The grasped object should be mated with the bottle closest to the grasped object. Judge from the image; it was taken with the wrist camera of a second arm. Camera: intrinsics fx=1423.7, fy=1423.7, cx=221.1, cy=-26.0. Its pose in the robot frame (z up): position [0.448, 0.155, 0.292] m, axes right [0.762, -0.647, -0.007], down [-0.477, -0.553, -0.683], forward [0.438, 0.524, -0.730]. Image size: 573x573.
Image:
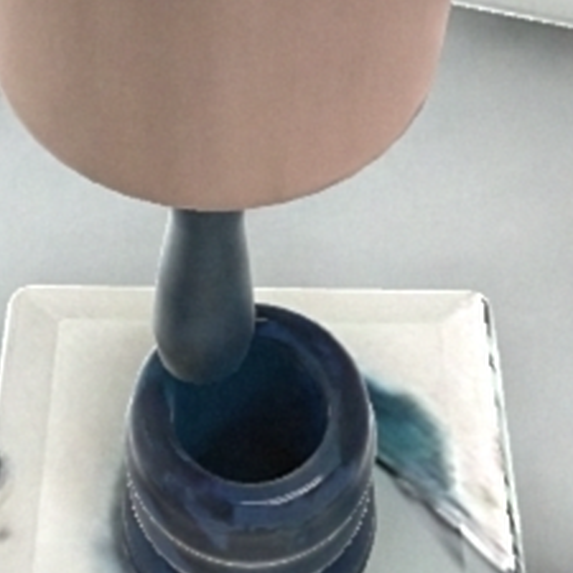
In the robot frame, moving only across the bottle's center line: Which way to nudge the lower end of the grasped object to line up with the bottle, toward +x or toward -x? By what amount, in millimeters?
+x, 1 mm

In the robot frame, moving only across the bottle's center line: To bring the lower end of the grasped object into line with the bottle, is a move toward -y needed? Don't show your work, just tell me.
Yes

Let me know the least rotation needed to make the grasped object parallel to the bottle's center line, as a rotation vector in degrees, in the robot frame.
[-3, 0, 0]

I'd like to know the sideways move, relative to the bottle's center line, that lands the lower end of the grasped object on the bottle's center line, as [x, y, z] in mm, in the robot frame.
[0.5, -3.0, 0.0]

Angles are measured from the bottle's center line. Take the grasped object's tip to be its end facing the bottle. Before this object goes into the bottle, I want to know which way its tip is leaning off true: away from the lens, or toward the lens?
Away from the lens

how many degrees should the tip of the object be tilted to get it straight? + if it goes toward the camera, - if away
+2°

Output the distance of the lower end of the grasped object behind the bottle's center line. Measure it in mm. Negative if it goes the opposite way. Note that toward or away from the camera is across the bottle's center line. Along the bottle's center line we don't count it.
2
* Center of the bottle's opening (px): [250, 399]
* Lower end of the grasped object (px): [201, 351]
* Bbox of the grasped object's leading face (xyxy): [156, 310, 247, 395]
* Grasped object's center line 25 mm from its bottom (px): [214, 21]
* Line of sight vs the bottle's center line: 26°
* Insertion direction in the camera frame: [0.01, 0.68, 0.73]
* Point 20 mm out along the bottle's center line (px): [254, 149]
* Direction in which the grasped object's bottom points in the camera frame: [-0.03, 0.66, 0.75]
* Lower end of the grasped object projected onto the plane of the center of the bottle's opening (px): [202, 362]
